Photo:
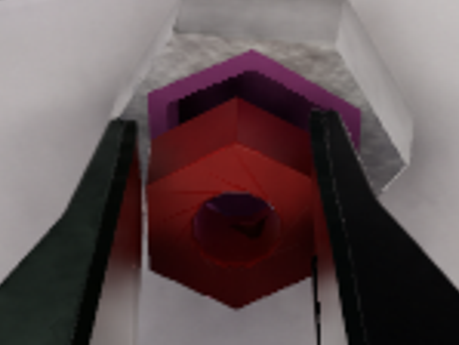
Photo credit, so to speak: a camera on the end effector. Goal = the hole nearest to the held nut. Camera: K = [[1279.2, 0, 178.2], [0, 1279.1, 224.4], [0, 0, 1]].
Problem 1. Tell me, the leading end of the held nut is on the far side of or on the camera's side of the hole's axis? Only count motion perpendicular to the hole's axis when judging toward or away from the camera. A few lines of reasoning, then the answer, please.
Leading end at (236, 181), hole at (252, 151)
Gap along the axis ≈ 5.5 mm
Pushed straight in, it lands at (241, 161)
Its miss has a component of 12.2 px away from the camera
Scale that way ≈ 4.68 px/mm
Offset = 12.2 / 4.68 = 2.6 mm
Answer: far side

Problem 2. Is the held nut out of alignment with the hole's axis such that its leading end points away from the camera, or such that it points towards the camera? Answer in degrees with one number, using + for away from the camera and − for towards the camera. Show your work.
If it were straight, the held nut would be seen about 40° from end-on
It's seen about 33° from end-on
Its back end leans 40 - 33 = 7° towards the camera, so its leading end points away from the camera
Answer: 7

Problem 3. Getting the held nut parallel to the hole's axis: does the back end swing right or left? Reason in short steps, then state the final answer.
Leading end at (236, 181)
10 mm back along its center line: (236, 215)
If it were straight, that would be at (227, 220)
The difference has a component of 7.9 px right
At about 6.3 px/mm, that's 7.9 / 6.3 = 1.3 mm
Its back end leans asin(1.3 / 10) = 7° that way, so its leading end points left
Answer: left

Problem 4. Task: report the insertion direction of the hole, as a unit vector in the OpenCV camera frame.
[0.18, -0.65, 0.74]

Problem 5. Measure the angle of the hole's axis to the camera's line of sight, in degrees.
38

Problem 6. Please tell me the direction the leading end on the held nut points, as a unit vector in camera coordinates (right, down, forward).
[0.04, -0.57, 0.82]

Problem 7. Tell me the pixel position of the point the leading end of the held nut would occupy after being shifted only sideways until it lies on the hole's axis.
(247, 171)
